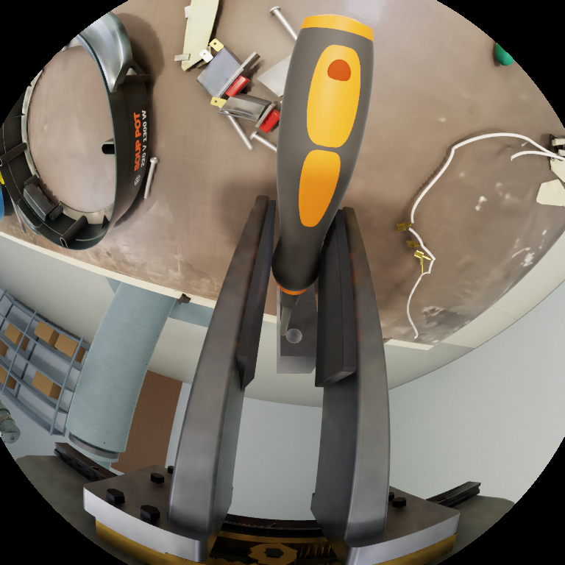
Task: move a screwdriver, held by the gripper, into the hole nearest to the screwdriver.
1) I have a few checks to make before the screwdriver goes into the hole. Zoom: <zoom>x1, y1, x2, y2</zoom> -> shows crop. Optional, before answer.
<zoom>230, 270, 330, 370</zoom>
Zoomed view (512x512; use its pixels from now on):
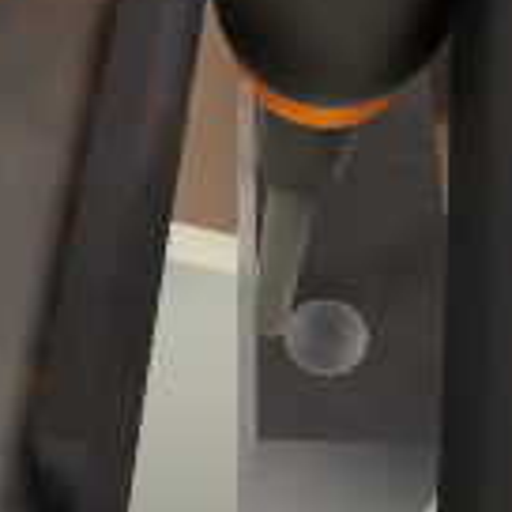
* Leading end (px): (264, 333)
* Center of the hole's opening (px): (326, 336)
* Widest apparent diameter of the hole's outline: 77 px
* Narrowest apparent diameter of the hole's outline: 68 px
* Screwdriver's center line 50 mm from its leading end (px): (303, 139)
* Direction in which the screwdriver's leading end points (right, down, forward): [-0.08, 0.57, 0.82]
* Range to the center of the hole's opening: 15.3 cm
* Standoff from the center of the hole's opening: 0.2 mm
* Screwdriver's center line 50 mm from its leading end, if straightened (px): (307, 101)
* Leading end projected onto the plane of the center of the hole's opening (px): (264, 334)
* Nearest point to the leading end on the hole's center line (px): (326, 335)

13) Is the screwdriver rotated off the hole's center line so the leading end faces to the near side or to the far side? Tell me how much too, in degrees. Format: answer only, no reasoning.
Far side, 5 degrees

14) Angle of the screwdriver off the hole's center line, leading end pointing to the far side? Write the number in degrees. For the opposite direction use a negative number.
5
